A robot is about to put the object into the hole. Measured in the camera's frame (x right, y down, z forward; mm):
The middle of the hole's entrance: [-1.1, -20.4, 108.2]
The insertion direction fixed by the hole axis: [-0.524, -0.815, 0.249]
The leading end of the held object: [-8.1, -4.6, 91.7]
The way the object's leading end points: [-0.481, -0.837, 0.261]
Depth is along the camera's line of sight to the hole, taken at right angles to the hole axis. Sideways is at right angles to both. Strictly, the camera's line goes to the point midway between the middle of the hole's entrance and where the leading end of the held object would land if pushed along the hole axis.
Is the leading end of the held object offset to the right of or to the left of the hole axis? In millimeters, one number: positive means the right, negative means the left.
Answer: -14.1
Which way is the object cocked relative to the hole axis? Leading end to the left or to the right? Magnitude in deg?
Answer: 3 degrees right
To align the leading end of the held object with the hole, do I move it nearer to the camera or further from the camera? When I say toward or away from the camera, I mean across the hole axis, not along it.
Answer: further
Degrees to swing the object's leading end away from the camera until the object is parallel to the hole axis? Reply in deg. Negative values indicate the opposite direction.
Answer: -1
